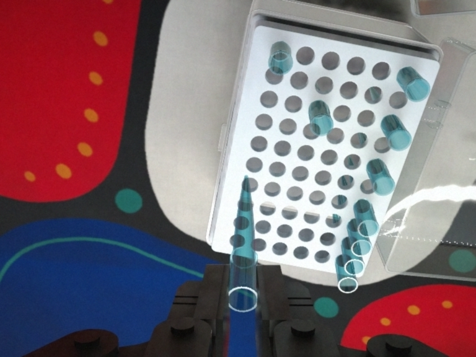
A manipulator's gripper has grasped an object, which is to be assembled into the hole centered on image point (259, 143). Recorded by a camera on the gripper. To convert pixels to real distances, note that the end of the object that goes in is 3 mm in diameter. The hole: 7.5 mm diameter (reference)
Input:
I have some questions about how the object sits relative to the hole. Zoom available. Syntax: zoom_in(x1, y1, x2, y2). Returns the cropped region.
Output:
zoom_in(170, 100, 310, 240)
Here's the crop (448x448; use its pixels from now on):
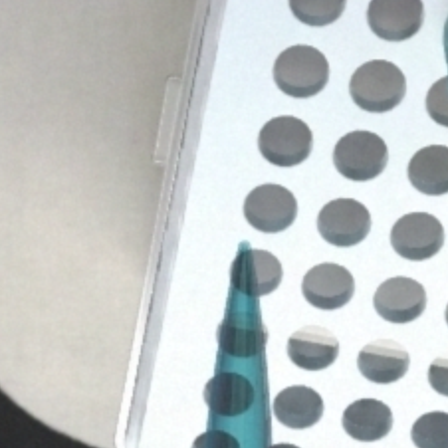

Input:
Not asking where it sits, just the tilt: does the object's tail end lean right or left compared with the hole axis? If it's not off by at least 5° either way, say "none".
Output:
none

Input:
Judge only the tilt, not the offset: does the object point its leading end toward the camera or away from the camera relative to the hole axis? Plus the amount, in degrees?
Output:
Toward, 1°
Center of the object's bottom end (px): (244, 245)
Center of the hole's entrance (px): (285, 141)
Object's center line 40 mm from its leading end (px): (239, 432)
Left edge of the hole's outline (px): (258, 139)
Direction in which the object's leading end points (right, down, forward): [0.03, -0.47, 0.88]
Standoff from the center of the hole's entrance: 32.3 mm
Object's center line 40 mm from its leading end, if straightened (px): (229, 427)
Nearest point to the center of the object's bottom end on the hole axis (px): (281, 249)
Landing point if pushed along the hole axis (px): (253, 138)
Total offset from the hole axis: 4.4 mm
